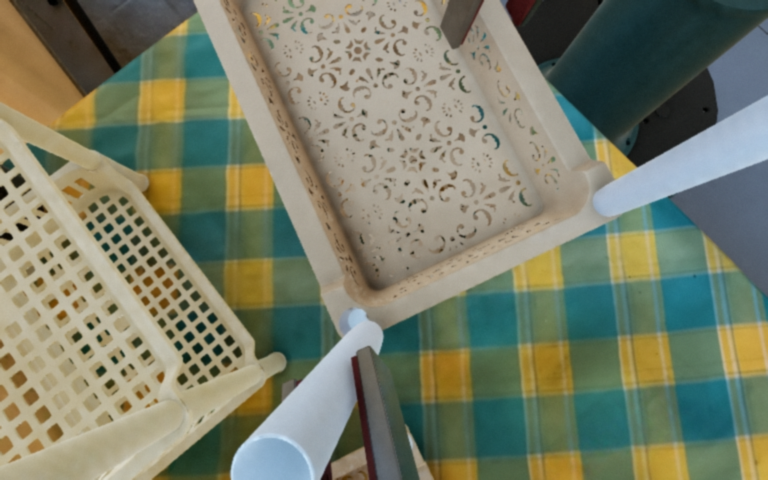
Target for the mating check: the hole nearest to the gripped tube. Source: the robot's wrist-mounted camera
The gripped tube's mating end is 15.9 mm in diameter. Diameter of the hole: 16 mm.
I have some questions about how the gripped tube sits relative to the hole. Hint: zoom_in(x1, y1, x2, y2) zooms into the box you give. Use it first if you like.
zoom_in(320, 270, 430, 380)
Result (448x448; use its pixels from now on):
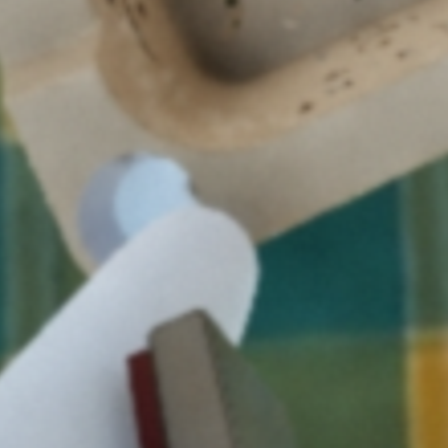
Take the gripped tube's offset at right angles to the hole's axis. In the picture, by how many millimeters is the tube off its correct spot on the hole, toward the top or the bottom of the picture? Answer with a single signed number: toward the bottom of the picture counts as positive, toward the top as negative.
+5.5 mm
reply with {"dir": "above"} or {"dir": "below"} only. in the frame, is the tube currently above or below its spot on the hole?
{"dir": "below"}
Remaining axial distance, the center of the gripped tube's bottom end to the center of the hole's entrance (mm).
Hard to tell from nearly end-on: roughly 0 to 21 mm. A side view would settle it.
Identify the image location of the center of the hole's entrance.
(139,215)
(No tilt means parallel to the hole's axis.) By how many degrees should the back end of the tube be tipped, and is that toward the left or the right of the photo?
6°, toward the right.
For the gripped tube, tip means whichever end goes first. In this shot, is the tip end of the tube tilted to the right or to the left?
It's tilted to the right.
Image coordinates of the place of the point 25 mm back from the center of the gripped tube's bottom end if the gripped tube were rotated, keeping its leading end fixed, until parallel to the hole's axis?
(182,286)
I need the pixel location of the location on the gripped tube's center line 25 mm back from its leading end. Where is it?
(158,325)
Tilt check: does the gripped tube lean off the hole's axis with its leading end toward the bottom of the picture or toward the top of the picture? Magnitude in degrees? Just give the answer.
up, 9°
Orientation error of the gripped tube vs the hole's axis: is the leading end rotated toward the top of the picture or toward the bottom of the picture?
up
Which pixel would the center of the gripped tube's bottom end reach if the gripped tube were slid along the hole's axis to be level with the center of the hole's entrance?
(204,258)
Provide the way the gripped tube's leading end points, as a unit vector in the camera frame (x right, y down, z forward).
[0.12, -0.01, 0.99]
